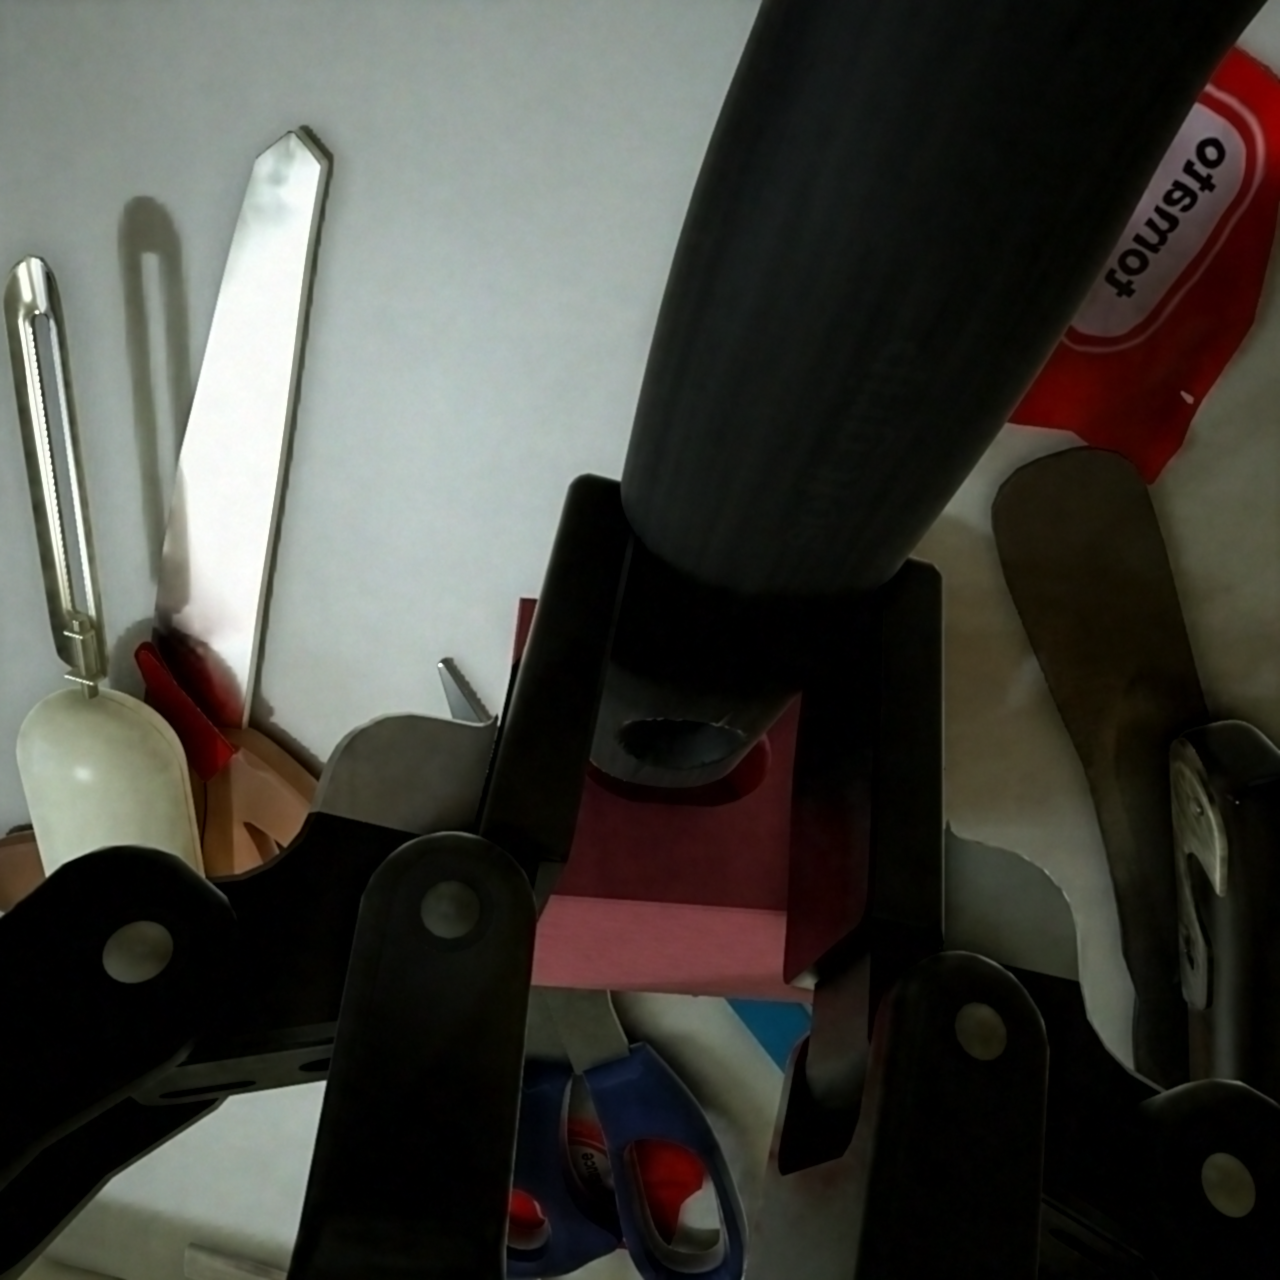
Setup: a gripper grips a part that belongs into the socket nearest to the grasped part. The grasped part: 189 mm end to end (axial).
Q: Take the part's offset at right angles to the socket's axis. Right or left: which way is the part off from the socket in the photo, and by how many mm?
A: Left, 2 mm

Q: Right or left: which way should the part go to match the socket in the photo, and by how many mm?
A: Right, 2 mm

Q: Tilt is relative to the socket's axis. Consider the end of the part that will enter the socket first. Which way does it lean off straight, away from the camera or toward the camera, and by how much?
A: Toward the camera, 4°

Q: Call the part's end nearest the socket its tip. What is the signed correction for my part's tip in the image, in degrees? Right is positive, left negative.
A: 6°

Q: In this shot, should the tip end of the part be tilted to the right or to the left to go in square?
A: It should be tilted to the right.

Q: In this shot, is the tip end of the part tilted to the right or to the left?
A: It's tilted to the left.

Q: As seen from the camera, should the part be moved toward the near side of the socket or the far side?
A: far

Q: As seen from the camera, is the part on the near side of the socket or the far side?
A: near

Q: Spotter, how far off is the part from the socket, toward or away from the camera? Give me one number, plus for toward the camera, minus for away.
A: +2 mm
